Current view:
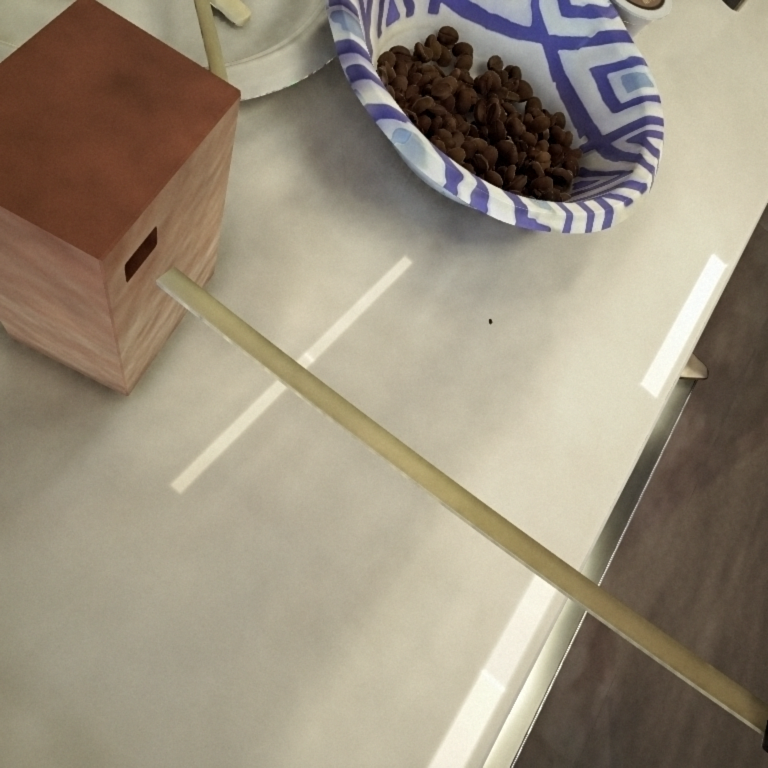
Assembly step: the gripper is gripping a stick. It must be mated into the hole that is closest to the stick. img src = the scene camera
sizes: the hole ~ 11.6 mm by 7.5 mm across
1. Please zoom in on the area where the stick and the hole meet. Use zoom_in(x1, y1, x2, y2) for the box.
zoom_in(100, 150, 290, 340)
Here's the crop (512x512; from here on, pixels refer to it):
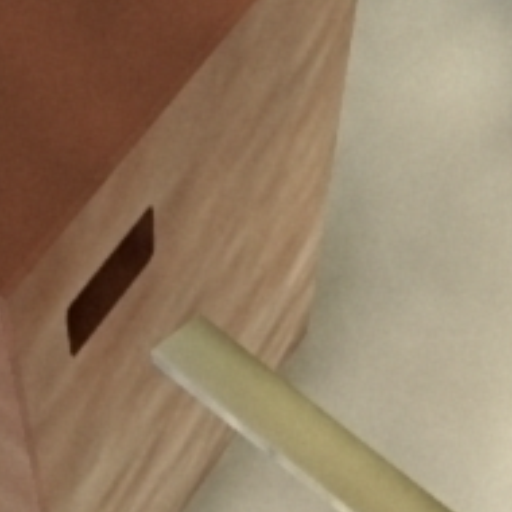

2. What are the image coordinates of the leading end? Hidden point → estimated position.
(175, 338)

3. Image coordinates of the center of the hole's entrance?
(112, 281)

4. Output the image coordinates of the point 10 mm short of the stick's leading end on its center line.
(277, 410)

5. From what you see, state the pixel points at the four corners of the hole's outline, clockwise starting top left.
(153, 201), (154, 255), (71, 361), (64, 310)

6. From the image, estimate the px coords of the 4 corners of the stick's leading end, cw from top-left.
(149, 351), (198, 310), (201, 325), (152, 366)

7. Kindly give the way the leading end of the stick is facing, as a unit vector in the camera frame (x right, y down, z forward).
[-0.81, -0.57, 0.07]

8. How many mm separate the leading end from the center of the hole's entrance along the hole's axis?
5.6 mm

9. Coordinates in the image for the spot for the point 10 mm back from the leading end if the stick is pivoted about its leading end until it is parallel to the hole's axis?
(292, 402)

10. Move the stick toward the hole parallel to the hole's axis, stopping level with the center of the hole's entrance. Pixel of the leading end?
(109, 301)

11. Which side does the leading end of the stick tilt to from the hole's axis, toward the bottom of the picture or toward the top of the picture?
up

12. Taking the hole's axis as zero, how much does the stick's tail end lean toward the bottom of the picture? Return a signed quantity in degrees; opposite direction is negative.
6

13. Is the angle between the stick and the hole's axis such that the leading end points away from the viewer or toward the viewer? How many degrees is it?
away, 13°

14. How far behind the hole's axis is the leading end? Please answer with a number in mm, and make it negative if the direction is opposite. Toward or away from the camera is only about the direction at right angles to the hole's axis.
1.7

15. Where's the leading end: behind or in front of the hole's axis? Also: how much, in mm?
behind, 1.7 mm

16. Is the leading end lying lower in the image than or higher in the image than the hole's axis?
lower
